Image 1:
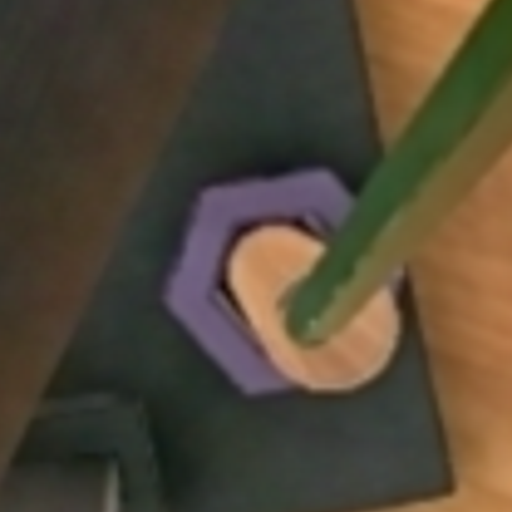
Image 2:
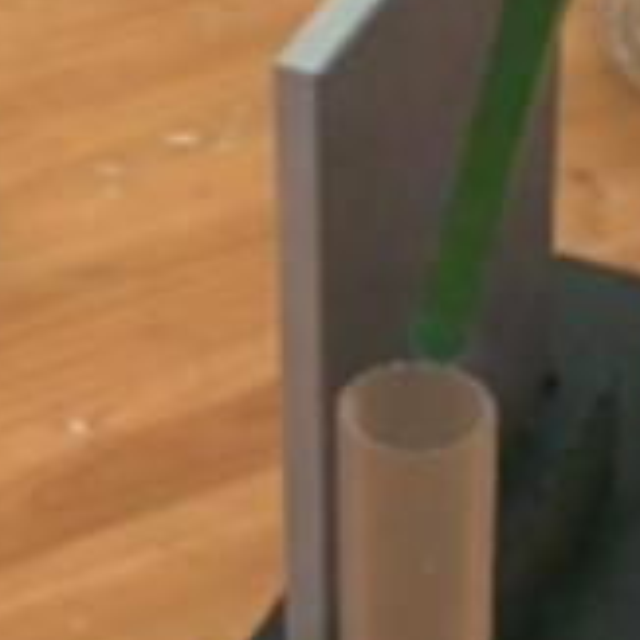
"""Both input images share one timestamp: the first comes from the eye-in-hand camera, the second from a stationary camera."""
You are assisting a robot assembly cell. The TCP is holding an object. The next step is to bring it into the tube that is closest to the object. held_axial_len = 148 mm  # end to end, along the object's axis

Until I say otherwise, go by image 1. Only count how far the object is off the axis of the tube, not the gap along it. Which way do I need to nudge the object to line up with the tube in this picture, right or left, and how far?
Right, 2.5 mm
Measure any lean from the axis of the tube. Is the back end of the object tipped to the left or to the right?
right
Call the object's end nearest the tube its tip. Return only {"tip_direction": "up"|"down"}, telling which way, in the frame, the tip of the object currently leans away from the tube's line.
{"tip_direction": "down"}
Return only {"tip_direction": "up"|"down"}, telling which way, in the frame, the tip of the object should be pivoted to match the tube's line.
{"tip_direction": "up"}
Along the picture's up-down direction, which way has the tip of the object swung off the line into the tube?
Downward
